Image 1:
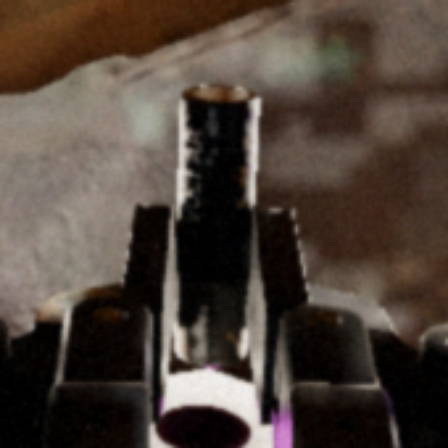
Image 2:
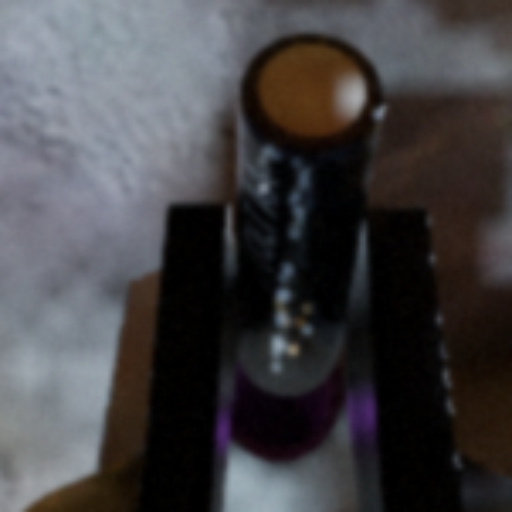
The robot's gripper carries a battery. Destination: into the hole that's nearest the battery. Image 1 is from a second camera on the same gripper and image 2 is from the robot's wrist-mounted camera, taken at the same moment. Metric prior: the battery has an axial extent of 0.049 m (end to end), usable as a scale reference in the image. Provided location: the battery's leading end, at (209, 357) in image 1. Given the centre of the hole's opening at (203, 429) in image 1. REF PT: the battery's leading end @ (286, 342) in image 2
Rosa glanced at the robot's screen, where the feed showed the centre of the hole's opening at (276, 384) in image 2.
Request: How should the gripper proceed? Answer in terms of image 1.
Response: Move the battery 2 mm further from the camera. Then guide it straight in.

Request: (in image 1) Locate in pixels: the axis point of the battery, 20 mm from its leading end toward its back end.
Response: (217, 255)

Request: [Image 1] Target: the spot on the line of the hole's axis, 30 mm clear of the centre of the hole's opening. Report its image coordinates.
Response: (216, 285)

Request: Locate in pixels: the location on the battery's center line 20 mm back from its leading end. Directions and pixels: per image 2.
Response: (301, 261)

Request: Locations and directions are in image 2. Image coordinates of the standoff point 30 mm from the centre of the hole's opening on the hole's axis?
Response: (298, 273)

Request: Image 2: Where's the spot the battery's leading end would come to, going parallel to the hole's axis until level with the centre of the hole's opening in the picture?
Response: (275, 398)

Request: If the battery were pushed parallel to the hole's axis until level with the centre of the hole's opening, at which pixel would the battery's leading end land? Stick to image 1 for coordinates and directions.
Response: (202, 434)
